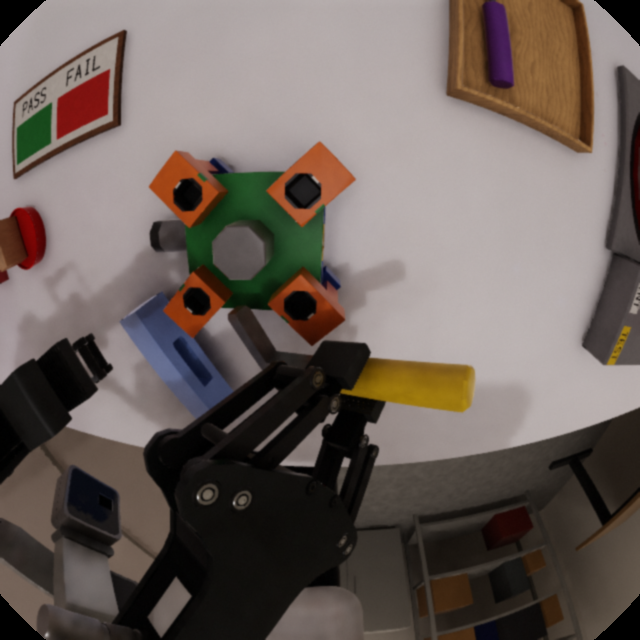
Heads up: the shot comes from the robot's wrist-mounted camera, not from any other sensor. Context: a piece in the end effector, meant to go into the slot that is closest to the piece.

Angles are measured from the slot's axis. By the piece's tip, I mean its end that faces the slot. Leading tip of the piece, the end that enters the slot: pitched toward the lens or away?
Away
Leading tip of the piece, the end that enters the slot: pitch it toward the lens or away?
Toward the lens
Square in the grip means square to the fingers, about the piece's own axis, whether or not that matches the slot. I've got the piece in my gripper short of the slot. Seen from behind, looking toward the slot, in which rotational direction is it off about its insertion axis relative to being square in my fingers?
Clockwise
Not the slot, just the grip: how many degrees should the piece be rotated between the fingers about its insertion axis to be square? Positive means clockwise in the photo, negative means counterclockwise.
-6°
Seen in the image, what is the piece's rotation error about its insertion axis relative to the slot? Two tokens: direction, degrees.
anticlockwise 2
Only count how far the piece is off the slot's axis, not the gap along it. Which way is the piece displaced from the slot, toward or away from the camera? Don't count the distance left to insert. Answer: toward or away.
toward
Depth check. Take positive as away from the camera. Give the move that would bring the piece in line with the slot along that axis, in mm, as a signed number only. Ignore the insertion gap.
+4.0
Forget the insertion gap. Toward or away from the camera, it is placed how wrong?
Too much toward the camera
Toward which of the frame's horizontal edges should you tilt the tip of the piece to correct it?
Toward the bottom edge
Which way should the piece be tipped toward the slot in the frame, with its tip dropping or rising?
dropping
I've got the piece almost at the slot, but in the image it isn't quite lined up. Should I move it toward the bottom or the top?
bottom
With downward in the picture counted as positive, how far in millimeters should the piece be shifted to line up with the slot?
+8.8 mm
